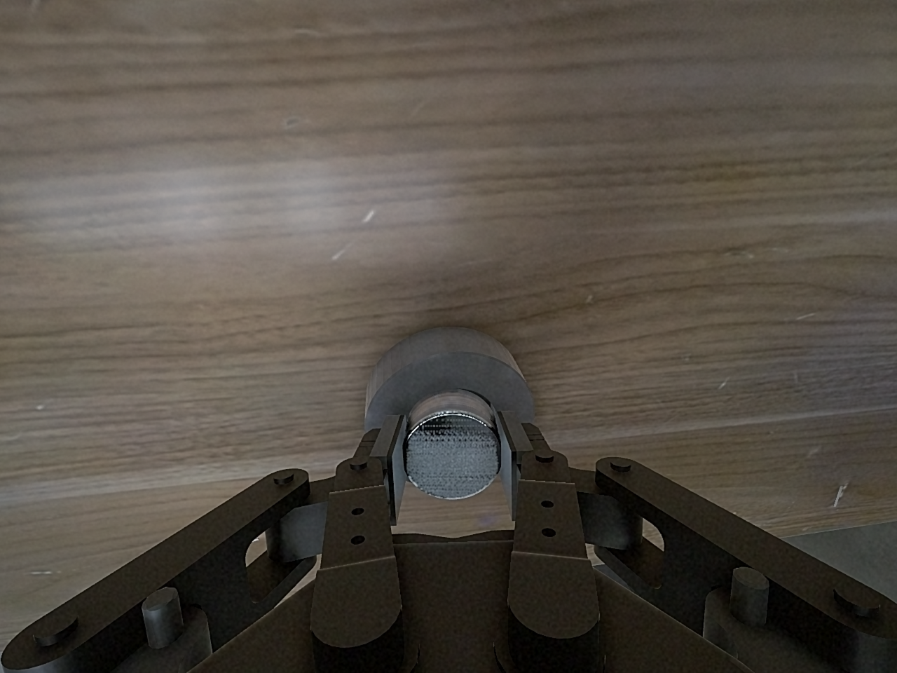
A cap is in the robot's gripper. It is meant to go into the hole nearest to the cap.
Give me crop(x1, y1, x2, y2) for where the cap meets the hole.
crop(370, 300, 570, 500)
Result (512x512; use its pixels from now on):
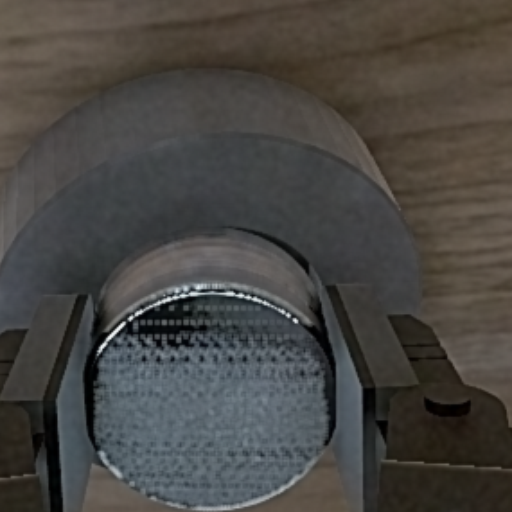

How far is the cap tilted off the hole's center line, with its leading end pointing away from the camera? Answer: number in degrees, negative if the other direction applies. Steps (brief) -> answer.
Leading end at [208, 334]
10 mm back along its center line: [209, 369]
If it were straight, that would be at [219, 381]
The difference has a component of 11.9 px nearer to the camera
At about 5.24 px/mm, that's 11.9 / 5.24 = 2.3 mm
Its back end leans asin(2.3 / 10) = 13° that way, so its leading end points further from the camera
=> 13

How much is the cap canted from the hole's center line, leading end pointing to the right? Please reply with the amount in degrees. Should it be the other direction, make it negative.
5

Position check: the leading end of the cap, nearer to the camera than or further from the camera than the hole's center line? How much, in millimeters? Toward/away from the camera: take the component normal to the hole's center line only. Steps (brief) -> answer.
Leading end at [208, 334], hole at [210, 324]
Gap along the axis ≈ 6.1 mm
Pushed straight in, it lands at [202, 308]
Its miss has a component of 17.4 px nearer to the camera
Scale that way ≈ 4.94 px/mm
Offset = 17.4 / 4.94 = 3.5 mm
=> 3.5 mm nearer
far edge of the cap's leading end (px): [228, 434]
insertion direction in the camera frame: [-0.14, -0.47, 0.87]
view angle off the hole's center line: 41°
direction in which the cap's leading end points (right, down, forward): [-0.01, -0.29, 0.96]
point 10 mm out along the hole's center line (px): [220, 368]
